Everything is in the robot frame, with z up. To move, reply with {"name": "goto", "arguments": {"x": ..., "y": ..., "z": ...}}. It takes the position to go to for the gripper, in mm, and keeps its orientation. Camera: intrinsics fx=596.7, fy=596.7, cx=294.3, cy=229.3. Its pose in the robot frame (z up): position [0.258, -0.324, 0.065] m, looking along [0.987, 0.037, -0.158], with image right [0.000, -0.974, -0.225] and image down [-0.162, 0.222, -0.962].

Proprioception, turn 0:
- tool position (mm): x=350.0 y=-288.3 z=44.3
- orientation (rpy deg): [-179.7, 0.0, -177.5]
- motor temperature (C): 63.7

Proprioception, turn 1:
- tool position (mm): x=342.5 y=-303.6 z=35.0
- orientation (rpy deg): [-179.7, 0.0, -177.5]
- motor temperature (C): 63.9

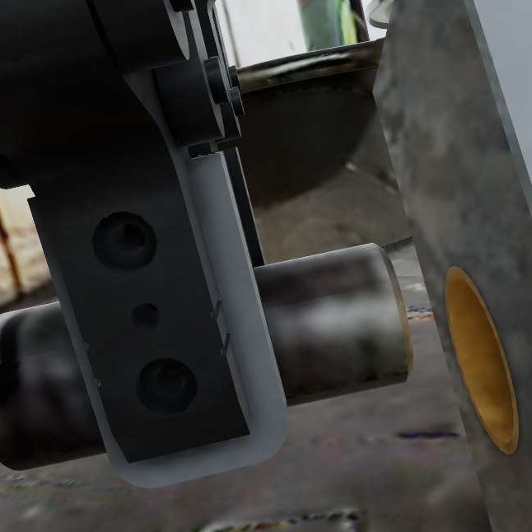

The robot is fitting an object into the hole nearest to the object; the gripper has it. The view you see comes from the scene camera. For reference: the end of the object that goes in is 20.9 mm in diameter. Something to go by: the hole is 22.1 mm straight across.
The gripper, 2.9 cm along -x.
{"name": "goto", "arguments": {"x": 313.5, "y": -303.6, "z": 35.0}}

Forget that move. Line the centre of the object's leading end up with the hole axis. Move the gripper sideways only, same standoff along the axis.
{"name": "goto", "arguments": {"x": 331.7, "y": -304.1, "z": 29.7}}

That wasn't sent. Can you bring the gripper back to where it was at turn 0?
{"name": "goto", "arguments": {"x": 350.0, "y": -288.3, "z": 44.3}}
